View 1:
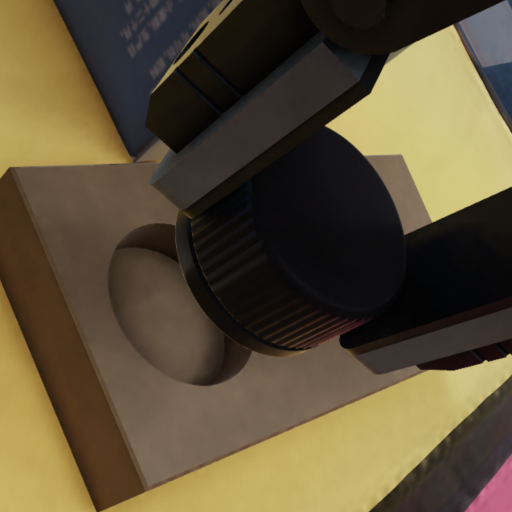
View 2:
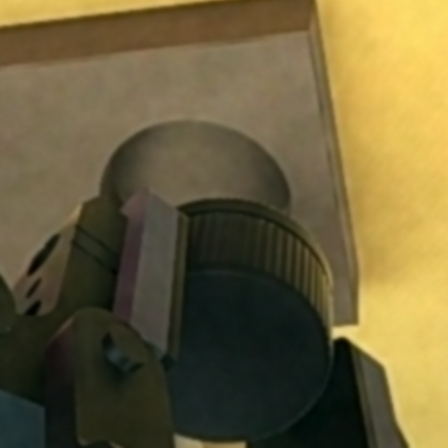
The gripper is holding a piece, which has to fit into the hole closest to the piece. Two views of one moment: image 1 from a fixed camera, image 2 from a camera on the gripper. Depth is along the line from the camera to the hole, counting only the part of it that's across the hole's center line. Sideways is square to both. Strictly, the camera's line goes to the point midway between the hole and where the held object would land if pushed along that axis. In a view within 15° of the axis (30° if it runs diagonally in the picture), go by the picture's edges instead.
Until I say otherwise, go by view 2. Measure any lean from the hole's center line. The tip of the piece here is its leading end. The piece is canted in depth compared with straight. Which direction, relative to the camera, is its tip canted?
Away from the camera

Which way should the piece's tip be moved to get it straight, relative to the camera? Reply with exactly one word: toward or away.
toward

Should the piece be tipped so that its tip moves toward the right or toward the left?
Its tip should move toward the right.

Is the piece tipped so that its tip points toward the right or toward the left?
Its tip points toward the left.

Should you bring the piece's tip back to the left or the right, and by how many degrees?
The right, 2°

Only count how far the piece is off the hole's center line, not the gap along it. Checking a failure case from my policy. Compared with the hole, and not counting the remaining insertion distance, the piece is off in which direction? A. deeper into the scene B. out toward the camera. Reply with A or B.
B

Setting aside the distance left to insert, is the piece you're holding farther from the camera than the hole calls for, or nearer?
Nearer

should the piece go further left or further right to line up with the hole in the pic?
further left

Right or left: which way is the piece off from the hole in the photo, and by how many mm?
Right, 7.2 mm
